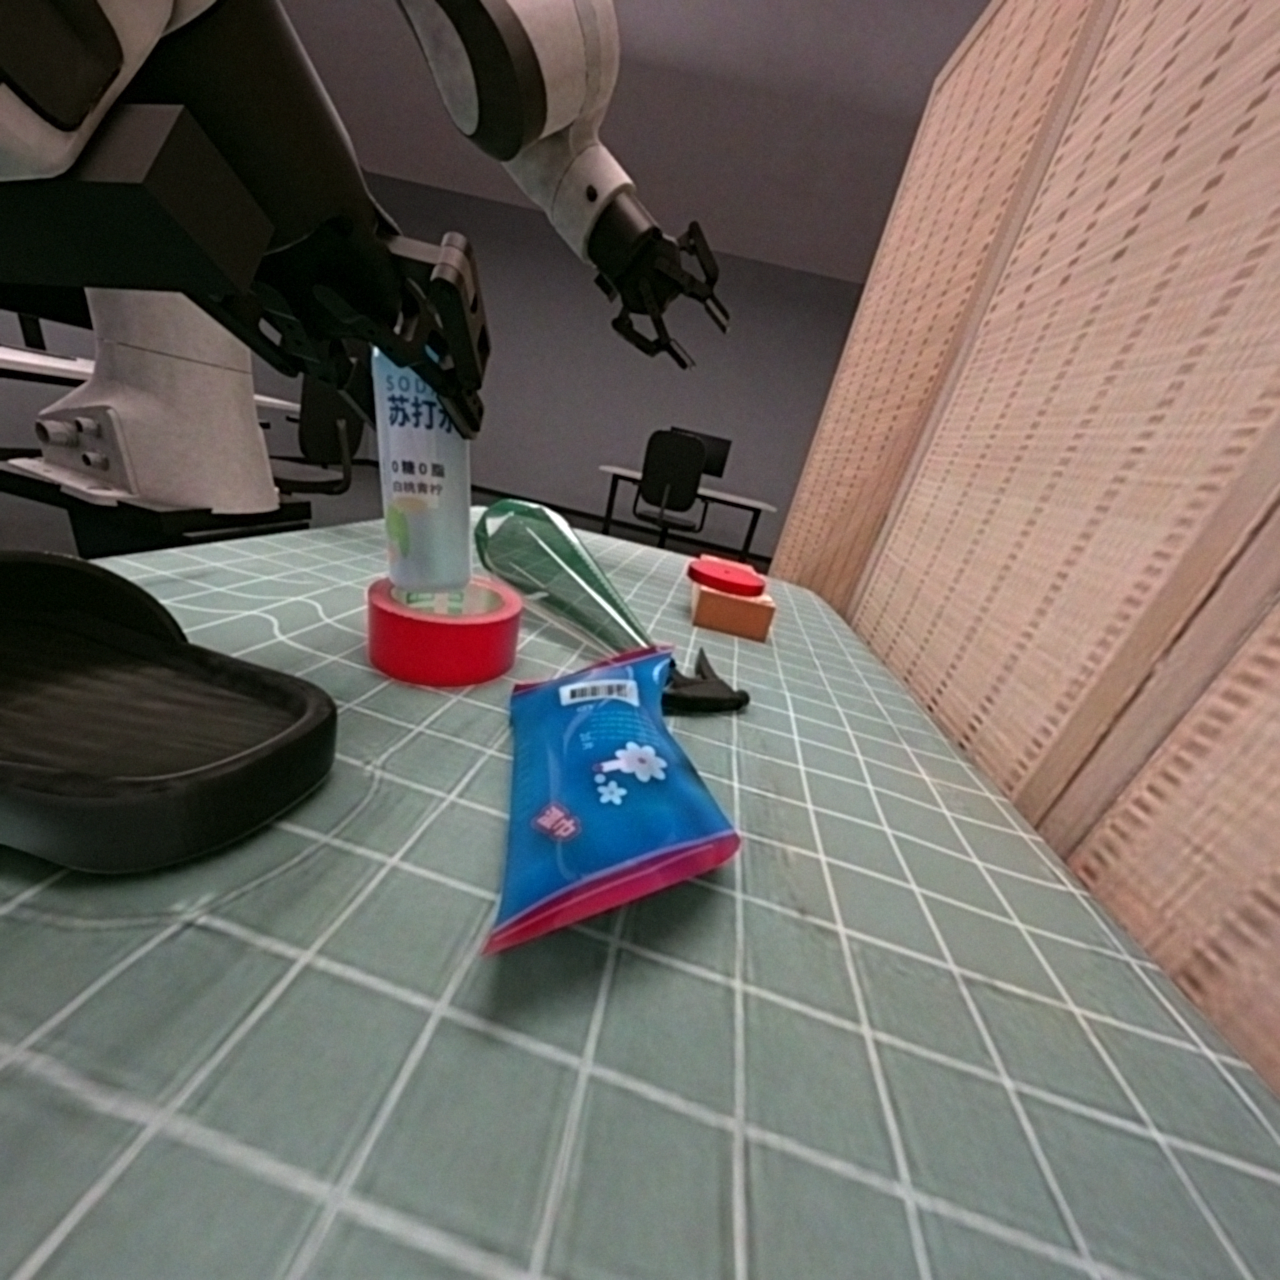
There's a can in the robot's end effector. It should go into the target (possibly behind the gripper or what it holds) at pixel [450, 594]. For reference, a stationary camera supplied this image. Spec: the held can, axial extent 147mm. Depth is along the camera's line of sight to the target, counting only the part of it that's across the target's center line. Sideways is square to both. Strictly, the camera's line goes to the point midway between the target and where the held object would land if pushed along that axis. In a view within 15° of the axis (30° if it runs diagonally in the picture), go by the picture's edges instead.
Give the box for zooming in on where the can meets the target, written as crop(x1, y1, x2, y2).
crop(280, 410, 590, 720)
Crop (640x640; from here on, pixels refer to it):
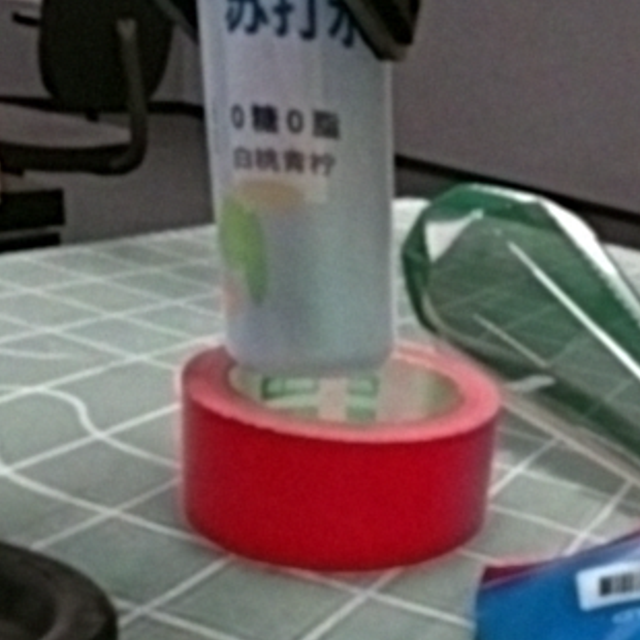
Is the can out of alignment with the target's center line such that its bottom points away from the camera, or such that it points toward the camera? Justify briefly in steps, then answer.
If it were straight, the can would be seen about 71° from end-on
It's seen about 80° from end-on
Its back end leans 80 - 71 = 9° away from the camera, so its bottom points toward the camera
Answer: toward
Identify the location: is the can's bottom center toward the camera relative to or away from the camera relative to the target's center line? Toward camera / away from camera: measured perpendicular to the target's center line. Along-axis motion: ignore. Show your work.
Bottom at [315, 367], target at [350, 381]
Gap along the axis ≈ 6.1 mm
Pushed straight in, it lands at [314, 385]
Its miss has a component of 6.2 px toward the camera
Scale that way ≈ 1.01 px/mm
Offset = 6.2 / 1.01 = 6.1 mm
Answer: toward
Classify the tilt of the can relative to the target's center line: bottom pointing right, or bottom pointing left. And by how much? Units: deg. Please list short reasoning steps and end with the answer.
Bottom at [315, 367]
50 mm back along its center line: [307, 212]
If it were straight, that would be at [322, 216]
The difference has a component of 15.9 px left
At about 3.53 px/mm, that's 15.9 / 3.53 = 4.5 mm
Its back end leans asin(4.5 / 50) = 5° that way, so its bottom points right
Answer: 5 degrees right
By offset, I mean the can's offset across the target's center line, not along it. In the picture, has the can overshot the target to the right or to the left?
It has overshot to the left.
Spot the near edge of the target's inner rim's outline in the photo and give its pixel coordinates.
[350, 422]
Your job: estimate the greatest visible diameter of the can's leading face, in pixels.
145
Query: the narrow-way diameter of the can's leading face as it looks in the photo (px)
24
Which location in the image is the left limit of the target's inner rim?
[229, 371]
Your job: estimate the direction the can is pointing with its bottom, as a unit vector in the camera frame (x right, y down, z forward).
[-0.08, 0.96, 0.27]
